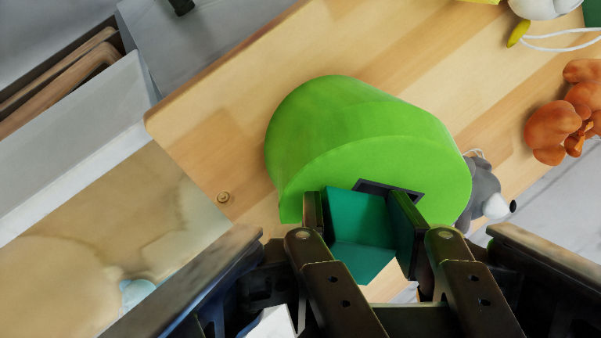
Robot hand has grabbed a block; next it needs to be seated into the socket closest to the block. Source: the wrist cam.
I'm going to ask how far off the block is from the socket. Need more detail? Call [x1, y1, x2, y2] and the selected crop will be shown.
[210, 48, 500, 338]
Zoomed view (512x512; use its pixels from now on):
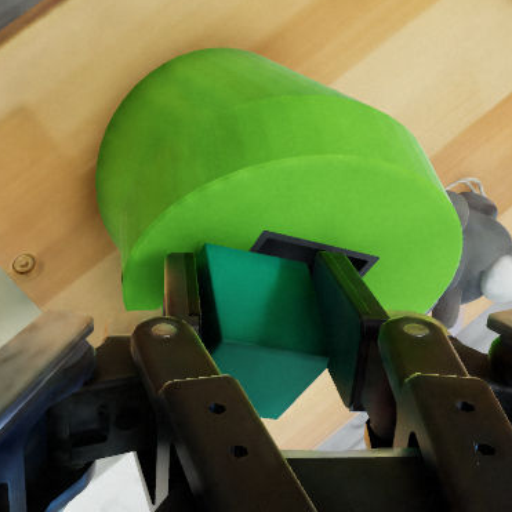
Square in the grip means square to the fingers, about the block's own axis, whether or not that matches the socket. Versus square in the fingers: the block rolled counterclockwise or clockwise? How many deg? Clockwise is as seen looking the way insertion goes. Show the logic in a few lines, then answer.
Across its leading end, its midline runs from x=182, y=278 to x=280, y=296
Square in the fingers, that would run from x=178, y=289 to x=286, y=285
So it's rolled about 18° clockwise
Answer: 18° clockwise
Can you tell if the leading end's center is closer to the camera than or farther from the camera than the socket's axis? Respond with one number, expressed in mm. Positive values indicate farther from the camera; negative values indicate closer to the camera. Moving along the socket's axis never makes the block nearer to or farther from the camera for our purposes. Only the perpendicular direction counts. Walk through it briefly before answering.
Leading end at x=232, y=287, socket at x=290, y=285
Gap along the axis ≈ 1.6 mm
Pushed straight in, it lands at x=231, y=282
Its miss has a component of 14.3 px closer to the camera
Scale that way ≈ 2.29 px/mm
Offset = 14.3 / 2.29 = 6.2 mm
Answer: -6.2
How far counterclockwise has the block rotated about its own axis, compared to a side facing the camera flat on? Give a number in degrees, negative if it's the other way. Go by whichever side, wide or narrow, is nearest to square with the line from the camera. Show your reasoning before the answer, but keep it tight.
Across its leading end, its midline runs from x=182, y=278 to x=280, y=296
Square to the camera, that would run from x=178, y=297 to x=287, y=276
So it's rolled about 32° clockwise
Answer: -32
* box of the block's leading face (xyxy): [161, 241, 307, 326]
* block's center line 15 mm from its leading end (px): x=242, y=334
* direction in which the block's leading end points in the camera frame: [-0.08, -0.70, 0.70]
